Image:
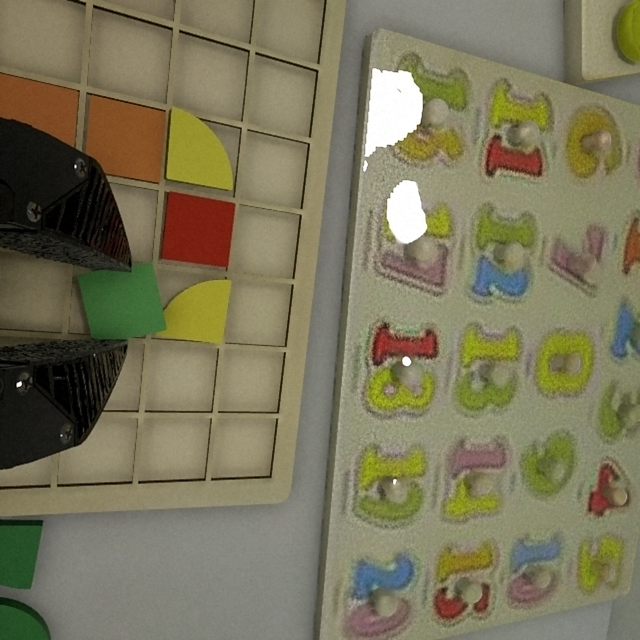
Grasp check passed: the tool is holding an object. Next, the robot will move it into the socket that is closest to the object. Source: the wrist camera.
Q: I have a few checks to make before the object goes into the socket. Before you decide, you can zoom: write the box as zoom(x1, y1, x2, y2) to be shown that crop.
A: zoom(40, 210, 220, 390)
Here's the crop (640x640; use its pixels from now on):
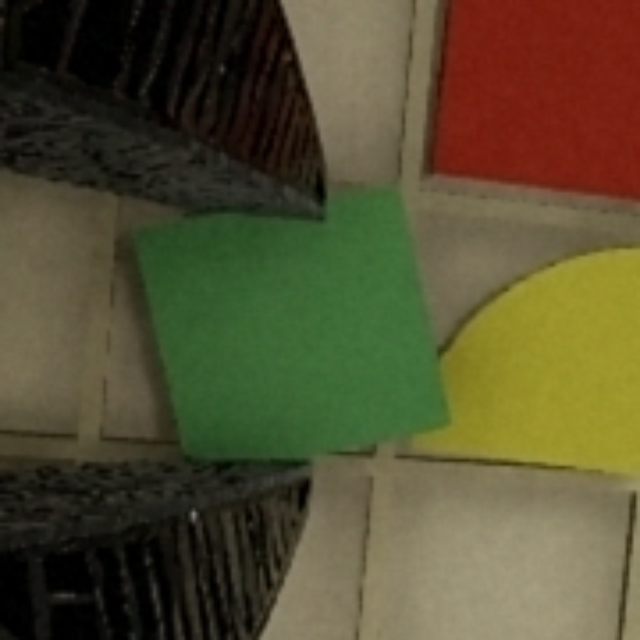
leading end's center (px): [294, 331]
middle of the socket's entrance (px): [251, 321]
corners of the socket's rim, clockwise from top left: [119, 174], [399, 206], [375, 458], [97, 441]
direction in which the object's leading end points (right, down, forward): [-0.42, -0.02, 0.91]

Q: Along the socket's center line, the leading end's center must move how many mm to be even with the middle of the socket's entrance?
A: Can't tell exactly when looking along the axis: about 0 to 23 mm. A look from the side would help.
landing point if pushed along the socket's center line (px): [293, 327]

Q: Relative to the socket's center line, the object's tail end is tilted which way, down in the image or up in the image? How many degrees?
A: up, 7°

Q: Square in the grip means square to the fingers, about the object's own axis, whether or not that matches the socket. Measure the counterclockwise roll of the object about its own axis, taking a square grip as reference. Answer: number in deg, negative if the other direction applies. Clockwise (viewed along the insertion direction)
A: 15

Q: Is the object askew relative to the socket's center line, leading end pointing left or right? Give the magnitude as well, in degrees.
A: left, 3°

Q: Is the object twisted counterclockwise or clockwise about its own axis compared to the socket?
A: counterclockwise

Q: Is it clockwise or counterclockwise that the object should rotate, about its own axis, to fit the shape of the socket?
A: clockwise

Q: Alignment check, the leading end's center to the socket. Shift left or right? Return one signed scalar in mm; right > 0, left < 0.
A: -4

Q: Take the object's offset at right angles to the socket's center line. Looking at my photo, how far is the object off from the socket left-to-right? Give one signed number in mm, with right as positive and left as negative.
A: +4 mm
